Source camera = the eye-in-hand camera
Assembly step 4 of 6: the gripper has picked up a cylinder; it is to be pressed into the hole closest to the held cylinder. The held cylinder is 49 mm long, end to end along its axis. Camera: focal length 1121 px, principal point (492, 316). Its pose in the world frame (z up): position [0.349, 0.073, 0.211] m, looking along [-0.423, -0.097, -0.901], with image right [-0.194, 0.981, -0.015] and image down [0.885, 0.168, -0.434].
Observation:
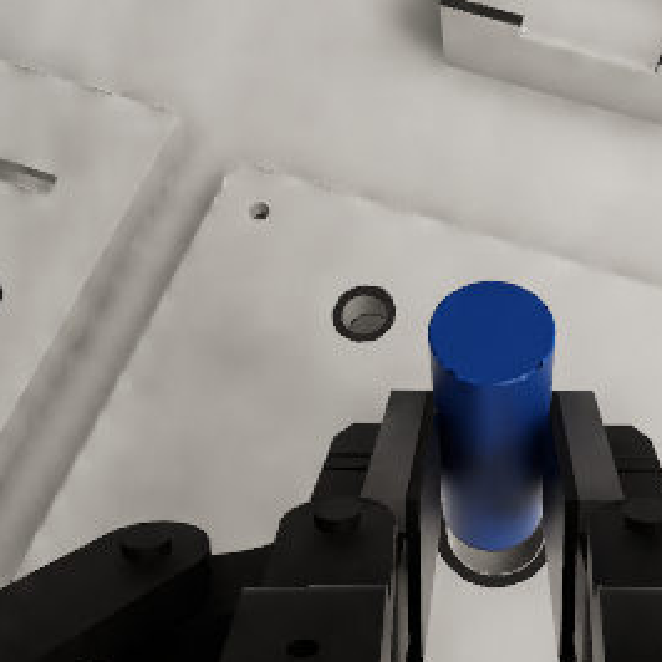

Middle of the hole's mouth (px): (496, 527)
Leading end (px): (492, 506)
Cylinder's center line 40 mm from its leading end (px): (492, 369)
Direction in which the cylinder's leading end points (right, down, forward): [0.00, 0.58, 0.81]
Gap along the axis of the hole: 20.8 mm
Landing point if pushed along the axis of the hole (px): (494, 539)
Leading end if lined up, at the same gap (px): (494, 492)

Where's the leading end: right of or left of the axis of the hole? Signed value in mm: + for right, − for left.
-0.4

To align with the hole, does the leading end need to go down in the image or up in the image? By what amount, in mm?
Up, 2.2 mm

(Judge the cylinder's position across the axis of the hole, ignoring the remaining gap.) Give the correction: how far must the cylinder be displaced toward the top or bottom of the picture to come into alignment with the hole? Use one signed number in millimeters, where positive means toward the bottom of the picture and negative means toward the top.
-2.2 mm

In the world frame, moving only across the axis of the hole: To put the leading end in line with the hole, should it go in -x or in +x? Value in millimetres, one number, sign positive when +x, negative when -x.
-2.3

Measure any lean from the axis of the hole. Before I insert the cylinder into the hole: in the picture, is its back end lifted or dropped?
Lifted

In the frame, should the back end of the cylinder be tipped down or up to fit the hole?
down

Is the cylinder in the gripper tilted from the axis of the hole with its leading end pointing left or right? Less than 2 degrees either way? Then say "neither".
neither

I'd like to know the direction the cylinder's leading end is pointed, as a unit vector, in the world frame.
[0.17, 0.02, -0.98]

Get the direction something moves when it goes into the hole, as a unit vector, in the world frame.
[0.00, 0.00, -1.00]

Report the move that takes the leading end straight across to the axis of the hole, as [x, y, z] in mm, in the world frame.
[-2.3, -0.1, 0.0]
